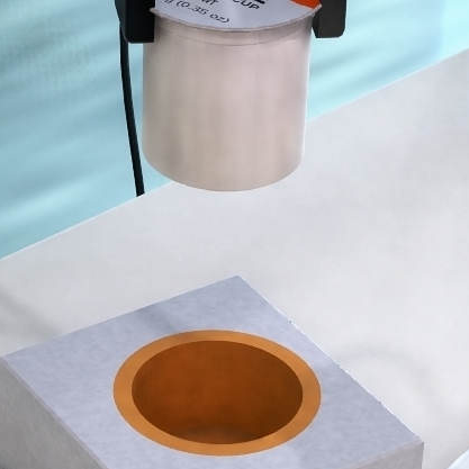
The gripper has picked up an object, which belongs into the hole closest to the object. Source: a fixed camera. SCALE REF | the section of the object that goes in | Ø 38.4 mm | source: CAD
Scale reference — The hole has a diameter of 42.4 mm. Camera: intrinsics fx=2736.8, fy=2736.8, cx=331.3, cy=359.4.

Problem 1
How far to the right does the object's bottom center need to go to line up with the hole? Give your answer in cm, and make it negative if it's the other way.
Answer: 0.1

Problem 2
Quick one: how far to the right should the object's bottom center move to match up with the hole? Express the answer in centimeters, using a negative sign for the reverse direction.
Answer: 0.1

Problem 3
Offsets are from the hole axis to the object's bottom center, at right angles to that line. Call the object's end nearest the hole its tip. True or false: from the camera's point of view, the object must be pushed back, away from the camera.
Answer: False

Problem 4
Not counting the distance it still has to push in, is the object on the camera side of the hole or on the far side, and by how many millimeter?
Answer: On the far side, 9 mm.

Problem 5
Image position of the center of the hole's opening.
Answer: [217, 391]

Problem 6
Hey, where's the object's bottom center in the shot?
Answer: [222, 151]

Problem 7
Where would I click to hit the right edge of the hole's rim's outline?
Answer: [302, 394]

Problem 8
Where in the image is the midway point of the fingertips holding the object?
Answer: [228, 26]

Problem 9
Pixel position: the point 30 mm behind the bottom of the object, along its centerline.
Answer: [227, 39]

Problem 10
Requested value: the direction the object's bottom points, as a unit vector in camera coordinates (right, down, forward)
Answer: [-0.06, 0.81, 0.58]

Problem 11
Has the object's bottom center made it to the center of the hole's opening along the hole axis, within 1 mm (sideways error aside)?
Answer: No

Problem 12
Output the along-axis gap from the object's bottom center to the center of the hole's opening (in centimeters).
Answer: 6.4 cm

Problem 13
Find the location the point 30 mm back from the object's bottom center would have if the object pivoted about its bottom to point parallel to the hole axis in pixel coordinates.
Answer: [227, 40]

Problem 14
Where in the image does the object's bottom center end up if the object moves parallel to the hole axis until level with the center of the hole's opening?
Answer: [213, 370]
